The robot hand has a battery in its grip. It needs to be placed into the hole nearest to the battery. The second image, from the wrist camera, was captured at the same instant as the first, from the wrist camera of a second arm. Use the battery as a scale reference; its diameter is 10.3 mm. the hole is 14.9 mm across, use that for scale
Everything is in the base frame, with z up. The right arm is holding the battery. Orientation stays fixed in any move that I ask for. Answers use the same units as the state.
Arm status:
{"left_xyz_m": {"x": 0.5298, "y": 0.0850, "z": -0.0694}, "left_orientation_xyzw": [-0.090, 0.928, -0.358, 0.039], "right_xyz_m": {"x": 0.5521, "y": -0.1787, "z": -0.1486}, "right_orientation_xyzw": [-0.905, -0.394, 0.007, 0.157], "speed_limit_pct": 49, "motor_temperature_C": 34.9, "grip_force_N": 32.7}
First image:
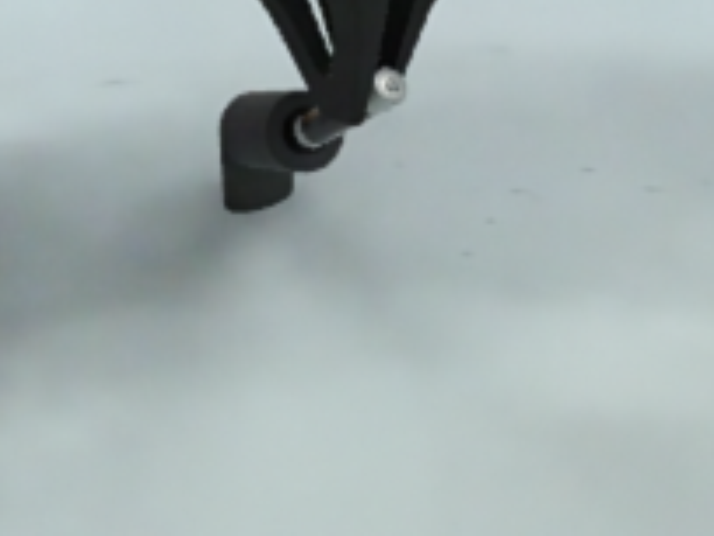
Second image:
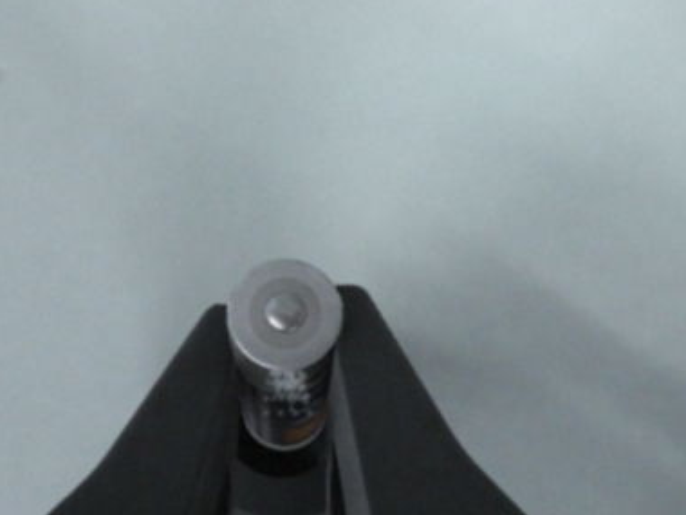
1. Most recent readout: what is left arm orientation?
[-0.090, 0.928, -0.358, 0.039]

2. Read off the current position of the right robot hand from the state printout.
{"x": 0.5521, "y": -0.1787, "z": -0.1486}
